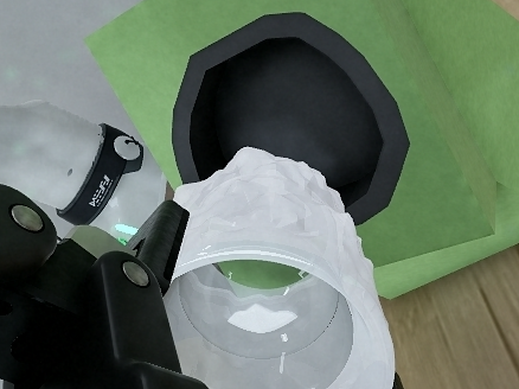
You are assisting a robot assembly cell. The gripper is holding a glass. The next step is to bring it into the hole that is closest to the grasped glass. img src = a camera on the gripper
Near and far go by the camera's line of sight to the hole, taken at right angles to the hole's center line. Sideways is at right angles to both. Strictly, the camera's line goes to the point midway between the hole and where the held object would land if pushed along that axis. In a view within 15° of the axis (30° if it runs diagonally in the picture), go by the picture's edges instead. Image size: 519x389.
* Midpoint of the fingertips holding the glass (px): (257, 306)
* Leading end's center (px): (255, 231)
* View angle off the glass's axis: 30°
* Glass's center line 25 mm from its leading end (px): (249, 280)
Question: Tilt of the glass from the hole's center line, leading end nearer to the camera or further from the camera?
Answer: Further
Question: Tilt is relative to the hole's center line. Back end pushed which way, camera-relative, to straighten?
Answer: Away from the camera.
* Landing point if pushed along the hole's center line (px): (264, 217)
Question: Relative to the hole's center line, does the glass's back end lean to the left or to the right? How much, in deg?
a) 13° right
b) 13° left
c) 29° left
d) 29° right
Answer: a
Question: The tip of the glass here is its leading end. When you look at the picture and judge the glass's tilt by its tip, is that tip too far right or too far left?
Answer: The tip is too far left.
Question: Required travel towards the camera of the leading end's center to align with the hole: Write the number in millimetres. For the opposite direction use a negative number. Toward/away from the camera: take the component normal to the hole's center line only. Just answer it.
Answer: +25.0
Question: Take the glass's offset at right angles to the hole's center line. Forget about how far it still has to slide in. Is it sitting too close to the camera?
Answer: No
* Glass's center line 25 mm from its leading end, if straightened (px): (220, 281)
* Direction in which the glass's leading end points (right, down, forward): [0.06, -0.29, 0.95]
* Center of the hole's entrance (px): (274, 138)
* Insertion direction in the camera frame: [0.36, -0.33, 0.87]
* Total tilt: 18°
